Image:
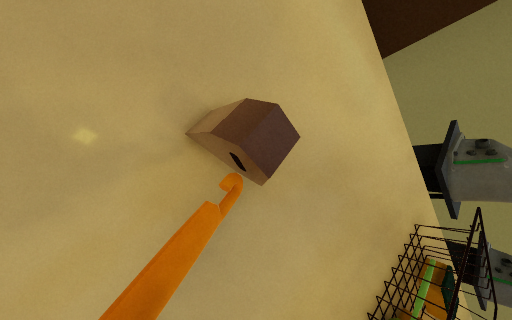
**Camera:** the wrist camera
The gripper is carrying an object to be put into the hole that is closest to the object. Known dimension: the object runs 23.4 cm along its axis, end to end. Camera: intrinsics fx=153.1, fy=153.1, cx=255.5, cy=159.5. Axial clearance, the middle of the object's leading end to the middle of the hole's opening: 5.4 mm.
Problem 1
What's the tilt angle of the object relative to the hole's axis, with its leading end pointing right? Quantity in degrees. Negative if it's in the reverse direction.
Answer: -1

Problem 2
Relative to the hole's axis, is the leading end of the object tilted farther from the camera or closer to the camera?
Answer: Farther

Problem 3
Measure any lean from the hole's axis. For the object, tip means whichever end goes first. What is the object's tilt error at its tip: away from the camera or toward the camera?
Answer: The tip is off by 23° away from the camera.

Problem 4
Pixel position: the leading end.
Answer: (240, 177)

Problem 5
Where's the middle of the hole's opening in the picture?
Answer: (238, 162)

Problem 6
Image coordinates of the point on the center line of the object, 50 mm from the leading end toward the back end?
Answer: (170, 267)

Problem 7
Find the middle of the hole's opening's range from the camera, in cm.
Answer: 9.0 cm

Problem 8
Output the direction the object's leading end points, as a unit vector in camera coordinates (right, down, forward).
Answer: [0.44, -0.58, 0.69]

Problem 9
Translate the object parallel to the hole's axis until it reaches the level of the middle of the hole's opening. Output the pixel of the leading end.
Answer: (245, 170)
